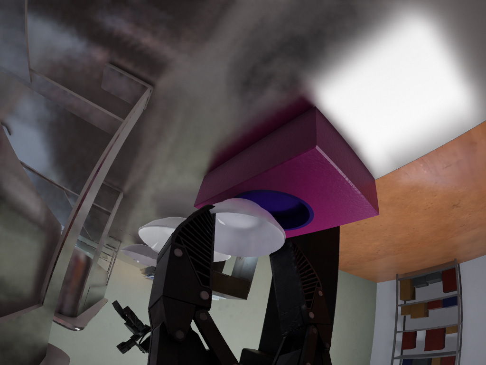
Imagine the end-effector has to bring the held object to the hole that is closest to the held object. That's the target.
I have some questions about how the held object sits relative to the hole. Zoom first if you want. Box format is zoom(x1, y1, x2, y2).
zoom(100, 110, 340, 350)
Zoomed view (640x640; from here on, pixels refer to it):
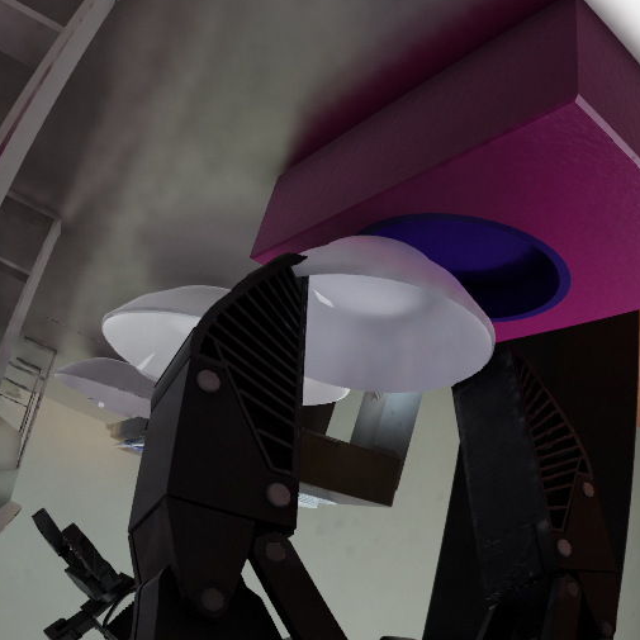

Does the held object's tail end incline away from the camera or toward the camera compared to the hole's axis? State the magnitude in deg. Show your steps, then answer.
If it were straight, the held object would be seen about 64° from end-on
It's seen about 57° from end-on
Its tail end leans 64 - 57 = 7° toward the camera, so its leading end points away from the camera
=> Toward, 7°

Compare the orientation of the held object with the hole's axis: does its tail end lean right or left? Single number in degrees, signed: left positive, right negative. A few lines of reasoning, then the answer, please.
Leading end at (375, 271)
20 mm back along its center line: (366, 331)
If it were straight, that would be at (360, 333)
The difference has a component of 6.1 px right
At about 3.58 px/mm, that's 6.1 / 3.58 = 1.7 mm
Its tail end leans asin(1.7 / 20) = 5° that way, so its leading end points left
=> -5

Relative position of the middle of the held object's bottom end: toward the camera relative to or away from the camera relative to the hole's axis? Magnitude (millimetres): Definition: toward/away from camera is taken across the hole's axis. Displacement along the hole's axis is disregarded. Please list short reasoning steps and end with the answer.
Leading end at (375, 271), hole at (457, 276)
Gap along the axis ≈ 7.2 mm
Pushed straight in, it lands at (379, 250)
Its miss has a component of 10.3 px toward the camera
Scale that way ≈ 1.52 px/mm
Offset = 10.3 / 1.52 = 6.8 mm
=> Toward, 6.8 mm
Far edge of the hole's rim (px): (444, 315)
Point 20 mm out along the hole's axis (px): (447, 335)
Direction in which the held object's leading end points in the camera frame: [0.11, -0.75, 0.65]
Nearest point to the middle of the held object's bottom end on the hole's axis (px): (454, 297)
